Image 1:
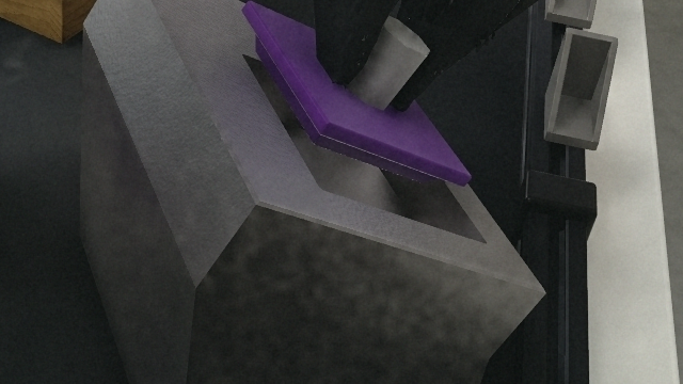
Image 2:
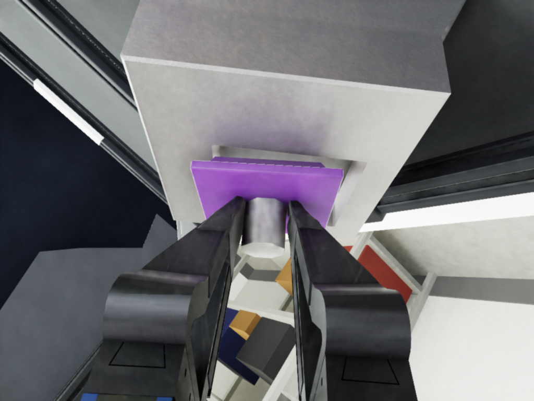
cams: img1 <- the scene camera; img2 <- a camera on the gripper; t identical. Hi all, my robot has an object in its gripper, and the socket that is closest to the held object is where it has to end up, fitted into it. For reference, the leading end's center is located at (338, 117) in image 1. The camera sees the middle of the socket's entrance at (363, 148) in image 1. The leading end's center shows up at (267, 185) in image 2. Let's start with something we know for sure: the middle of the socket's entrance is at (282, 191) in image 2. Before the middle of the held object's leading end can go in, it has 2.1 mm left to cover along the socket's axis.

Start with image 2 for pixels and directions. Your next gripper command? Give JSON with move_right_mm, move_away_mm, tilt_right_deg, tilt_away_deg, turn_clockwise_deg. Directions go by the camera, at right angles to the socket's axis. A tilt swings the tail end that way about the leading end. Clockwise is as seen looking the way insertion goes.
{"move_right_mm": 6.3, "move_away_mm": 7.8, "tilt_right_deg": -2, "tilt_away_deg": -1, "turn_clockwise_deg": 3}
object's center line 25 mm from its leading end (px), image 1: (396, 42)
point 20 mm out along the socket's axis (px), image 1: (408, 87)
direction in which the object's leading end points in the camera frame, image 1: [-0.58, 0.73, 0.36]
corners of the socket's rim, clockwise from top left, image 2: (211, 144), (368, 162), (334, 226), (218, 214)
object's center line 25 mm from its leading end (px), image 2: (263, 243)
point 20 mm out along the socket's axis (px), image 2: (278, 235)
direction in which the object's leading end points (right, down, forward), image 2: [0.06, -0.89, 0.46]
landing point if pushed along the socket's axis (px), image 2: (267, 180)
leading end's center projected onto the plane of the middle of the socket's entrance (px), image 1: (333, 123)
